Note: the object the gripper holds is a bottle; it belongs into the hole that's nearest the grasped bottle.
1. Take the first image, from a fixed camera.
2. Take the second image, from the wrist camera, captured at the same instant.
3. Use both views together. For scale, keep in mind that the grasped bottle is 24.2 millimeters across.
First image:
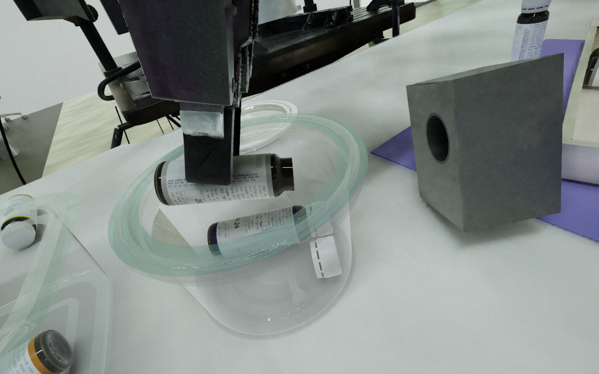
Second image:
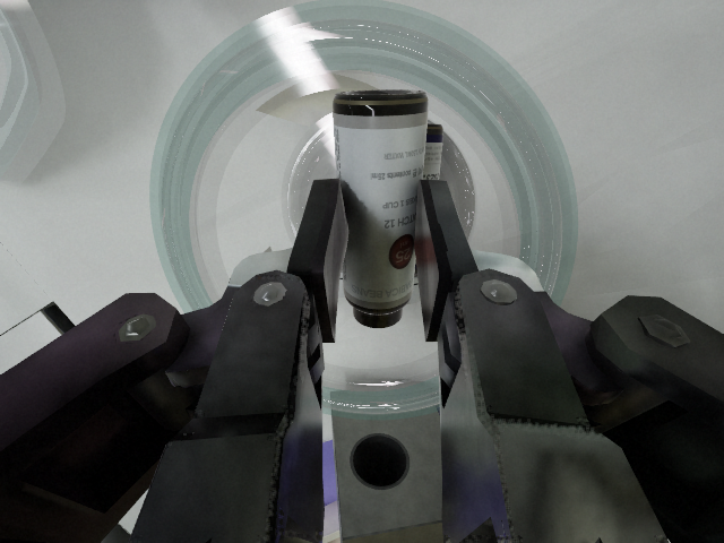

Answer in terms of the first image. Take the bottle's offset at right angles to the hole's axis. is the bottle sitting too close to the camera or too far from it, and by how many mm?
too close to the camera, 2 mm

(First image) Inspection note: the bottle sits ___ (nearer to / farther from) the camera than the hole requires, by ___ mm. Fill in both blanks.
Nearer to, 2 mm

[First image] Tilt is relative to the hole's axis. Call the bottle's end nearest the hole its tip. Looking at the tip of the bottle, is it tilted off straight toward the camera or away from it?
Away

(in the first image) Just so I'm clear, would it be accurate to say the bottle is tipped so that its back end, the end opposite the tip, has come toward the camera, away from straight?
Yes

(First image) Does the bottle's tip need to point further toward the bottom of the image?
No

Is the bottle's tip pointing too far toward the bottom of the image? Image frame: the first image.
Yes

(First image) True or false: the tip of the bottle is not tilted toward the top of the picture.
True

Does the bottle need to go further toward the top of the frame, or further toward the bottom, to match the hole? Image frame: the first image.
Further toward the top

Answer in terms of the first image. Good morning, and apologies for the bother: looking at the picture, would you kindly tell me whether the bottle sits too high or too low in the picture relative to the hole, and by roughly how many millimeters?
Too low, by 1 mm
